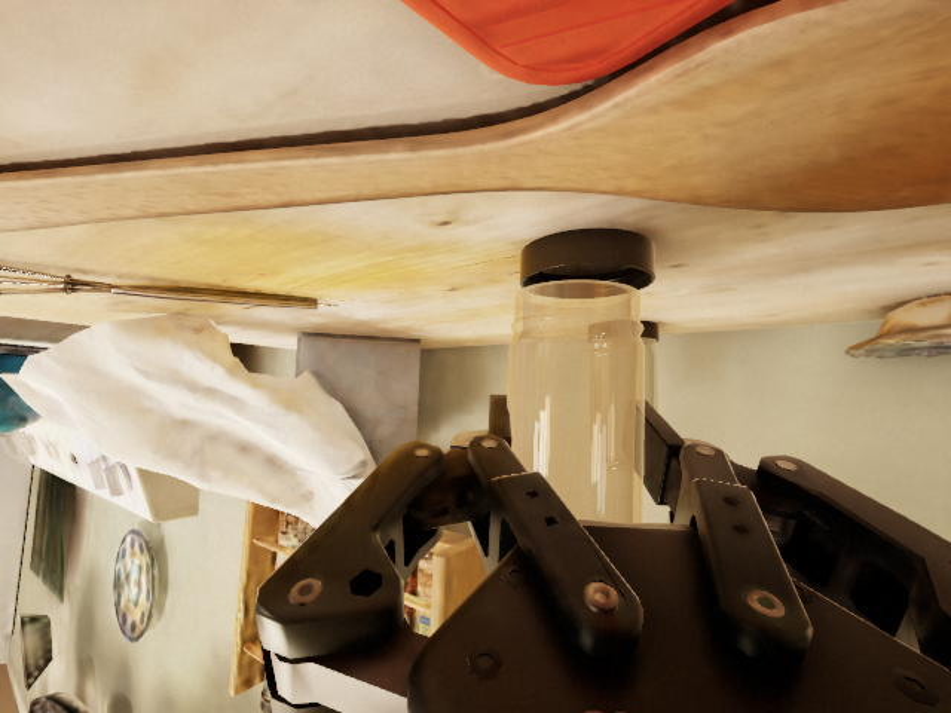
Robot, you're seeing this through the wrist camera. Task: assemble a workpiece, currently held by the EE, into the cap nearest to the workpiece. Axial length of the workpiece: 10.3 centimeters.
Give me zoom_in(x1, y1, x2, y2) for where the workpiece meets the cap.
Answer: zoom_in(400, 120, 830, 550)
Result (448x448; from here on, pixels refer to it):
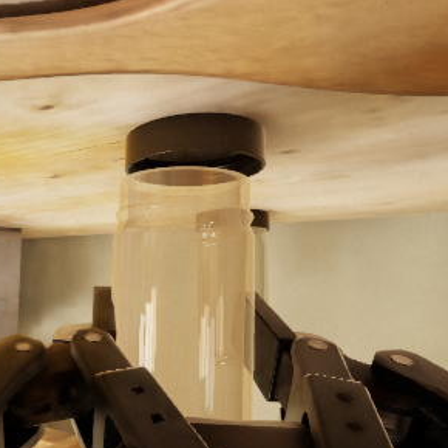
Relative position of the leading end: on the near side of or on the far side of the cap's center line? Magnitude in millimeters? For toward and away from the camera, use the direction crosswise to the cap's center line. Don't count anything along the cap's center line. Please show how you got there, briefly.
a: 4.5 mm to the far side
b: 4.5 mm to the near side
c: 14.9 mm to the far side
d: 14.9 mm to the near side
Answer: Leading end at (183, 183), cap at (192, 170)
Gap along the axis ≈ 5.9 mm
Pushed straight in, it lands at (183, 167)
Its miss has a component of 3.4 px to the near side
Scale that way ≈ 0.75 px/mm
Offset = 3.4 / 0.75 = 4.5 mm
Answer: b
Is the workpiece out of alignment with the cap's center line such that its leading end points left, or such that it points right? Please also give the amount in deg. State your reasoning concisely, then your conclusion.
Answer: Leading end at (183, 183)
50 mm back along its center line: (179, 326)
If it were straight, that would be at (183, 326)
The difference has a component of 3.7 px left
At about 2.98 px/mm, that's 3.7 / 2.98 = 1.2 mm
Its back end leans asin(1.2 / 50) = 1° that way, so its leading end points right
Answer: 1° right
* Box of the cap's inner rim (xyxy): [128, 150, 261, 185]
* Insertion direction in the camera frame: [0.02, -1.00, 0.10]
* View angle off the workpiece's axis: 76°
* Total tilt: 1°
